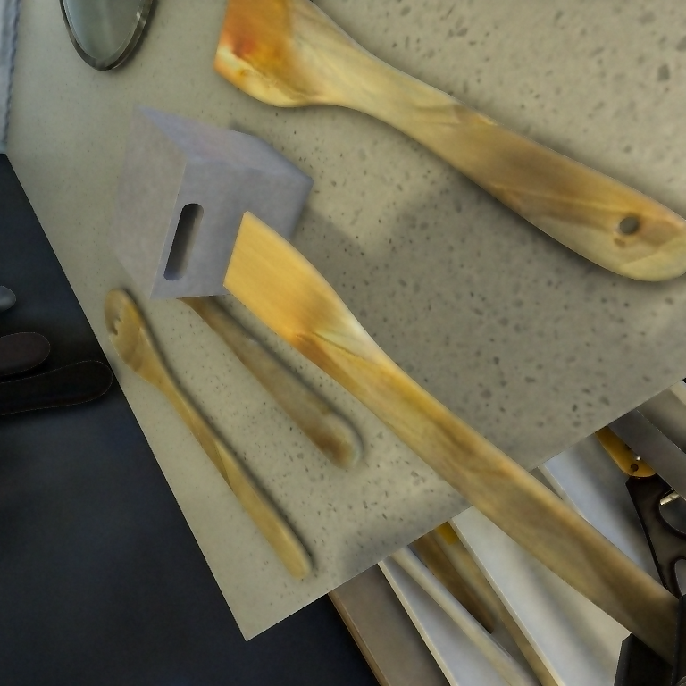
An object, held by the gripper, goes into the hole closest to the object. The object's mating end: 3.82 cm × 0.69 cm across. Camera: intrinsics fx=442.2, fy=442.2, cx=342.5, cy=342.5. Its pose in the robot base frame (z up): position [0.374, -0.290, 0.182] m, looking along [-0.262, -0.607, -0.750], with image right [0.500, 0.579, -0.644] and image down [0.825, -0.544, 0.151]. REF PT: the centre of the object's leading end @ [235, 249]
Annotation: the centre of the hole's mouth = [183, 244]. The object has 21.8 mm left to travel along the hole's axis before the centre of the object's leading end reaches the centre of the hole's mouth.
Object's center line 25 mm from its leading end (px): [269, 277]
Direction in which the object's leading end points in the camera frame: [-0.69, -0.58, 0.43]
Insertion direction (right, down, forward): [-0.64, -0.65, 0.41]
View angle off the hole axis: 43 deg
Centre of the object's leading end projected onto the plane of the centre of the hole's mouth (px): [211, 223]

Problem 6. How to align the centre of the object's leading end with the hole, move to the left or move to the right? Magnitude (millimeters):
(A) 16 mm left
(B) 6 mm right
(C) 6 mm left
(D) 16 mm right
A

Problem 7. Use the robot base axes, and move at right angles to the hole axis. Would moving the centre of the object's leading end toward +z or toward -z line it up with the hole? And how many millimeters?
11 mm +z

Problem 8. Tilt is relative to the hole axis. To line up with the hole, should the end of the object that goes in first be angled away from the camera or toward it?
toward

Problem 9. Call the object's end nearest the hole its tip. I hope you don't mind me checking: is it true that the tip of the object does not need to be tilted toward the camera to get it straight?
No

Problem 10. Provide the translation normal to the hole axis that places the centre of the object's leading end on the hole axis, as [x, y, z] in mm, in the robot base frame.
[3.0, -11.1, 11.5]

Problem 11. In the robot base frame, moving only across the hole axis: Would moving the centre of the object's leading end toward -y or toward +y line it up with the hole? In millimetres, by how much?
11 mm -y

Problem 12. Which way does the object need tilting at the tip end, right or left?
Right

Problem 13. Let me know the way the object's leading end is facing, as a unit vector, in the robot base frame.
[-0.94, -0.35, 0.03]

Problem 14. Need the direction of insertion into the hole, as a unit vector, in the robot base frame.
[-0.96, -0.27, 0.00]

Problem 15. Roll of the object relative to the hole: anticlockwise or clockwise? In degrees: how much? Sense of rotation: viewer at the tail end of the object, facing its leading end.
0 deg
